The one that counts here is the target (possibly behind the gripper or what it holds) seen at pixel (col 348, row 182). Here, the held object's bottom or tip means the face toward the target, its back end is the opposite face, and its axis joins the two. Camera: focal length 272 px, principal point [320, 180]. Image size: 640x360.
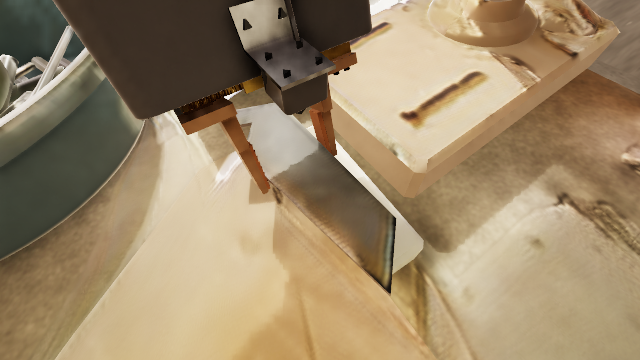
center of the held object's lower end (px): [297, 170]
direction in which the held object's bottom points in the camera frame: [0.13, 0.63, 0.77]
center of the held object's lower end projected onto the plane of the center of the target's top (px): [302, 188]
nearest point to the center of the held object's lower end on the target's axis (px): [349, 163]

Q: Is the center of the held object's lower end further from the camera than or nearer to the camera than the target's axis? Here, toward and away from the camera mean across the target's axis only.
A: nearer

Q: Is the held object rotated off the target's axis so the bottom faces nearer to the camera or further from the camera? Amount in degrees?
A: 8° nearer

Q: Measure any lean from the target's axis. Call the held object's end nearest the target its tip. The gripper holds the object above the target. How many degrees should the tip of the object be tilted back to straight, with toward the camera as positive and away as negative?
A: -8°

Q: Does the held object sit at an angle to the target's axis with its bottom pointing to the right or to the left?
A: right
